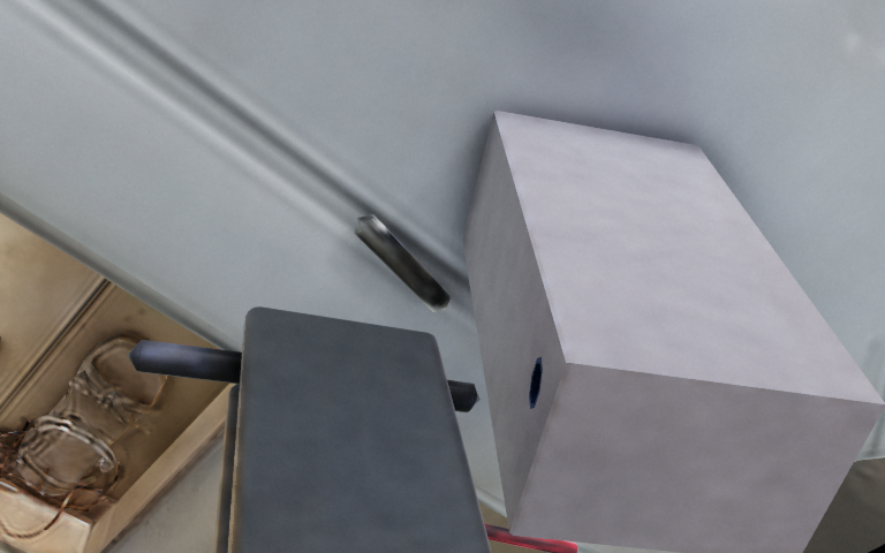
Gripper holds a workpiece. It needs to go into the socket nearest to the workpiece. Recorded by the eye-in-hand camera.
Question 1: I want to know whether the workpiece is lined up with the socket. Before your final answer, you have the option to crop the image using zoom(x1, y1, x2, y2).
zoom(420, 320, 560, 460)
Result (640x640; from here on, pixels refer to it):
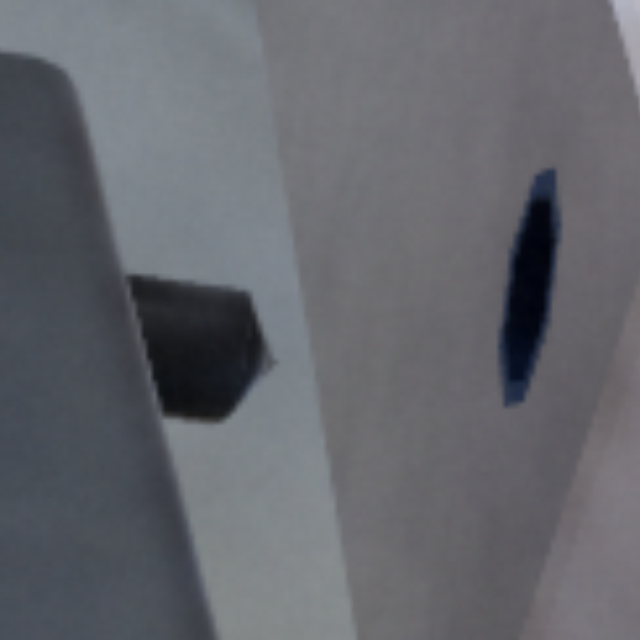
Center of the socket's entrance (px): (529, 287)
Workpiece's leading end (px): (276, 362)
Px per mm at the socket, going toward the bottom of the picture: 33.6
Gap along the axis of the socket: 6 mm
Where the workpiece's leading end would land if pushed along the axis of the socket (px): (455, 385)
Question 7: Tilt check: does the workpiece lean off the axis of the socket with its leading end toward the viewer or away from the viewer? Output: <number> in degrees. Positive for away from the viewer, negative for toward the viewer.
6.9
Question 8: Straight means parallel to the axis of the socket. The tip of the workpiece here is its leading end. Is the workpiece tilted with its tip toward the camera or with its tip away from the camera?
It's tilted 6.9° with its tip away from the camera.
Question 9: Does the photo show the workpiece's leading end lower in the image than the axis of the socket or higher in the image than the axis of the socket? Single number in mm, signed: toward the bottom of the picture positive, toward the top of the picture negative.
3
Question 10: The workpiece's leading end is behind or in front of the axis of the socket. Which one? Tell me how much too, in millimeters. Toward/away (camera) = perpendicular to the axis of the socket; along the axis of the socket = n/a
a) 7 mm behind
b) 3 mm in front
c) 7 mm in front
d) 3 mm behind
a
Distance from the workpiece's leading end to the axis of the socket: 8 mm
